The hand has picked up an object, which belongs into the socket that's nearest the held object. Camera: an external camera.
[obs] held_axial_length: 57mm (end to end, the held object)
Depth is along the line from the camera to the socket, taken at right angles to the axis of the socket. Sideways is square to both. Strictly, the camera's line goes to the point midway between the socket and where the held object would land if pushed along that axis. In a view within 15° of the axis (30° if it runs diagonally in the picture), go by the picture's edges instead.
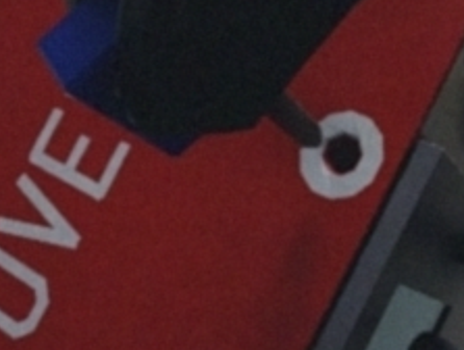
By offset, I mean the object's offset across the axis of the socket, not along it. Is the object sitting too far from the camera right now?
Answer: Yes
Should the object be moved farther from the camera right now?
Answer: No
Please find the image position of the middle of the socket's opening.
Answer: (340, 154)
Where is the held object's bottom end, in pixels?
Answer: (317, 143)
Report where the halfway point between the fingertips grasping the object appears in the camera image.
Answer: (161, 86)
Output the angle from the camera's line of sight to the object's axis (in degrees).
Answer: 33.1°
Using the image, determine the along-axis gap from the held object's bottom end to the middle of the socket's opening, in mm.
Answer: 6.8 mm
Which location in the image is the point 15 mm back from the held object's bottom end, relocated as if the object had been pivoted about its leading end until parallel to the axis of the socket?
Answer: (283, 116)
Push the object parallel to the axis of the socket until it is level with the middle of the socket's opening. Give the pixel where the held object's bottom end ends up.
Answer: (331, 153)
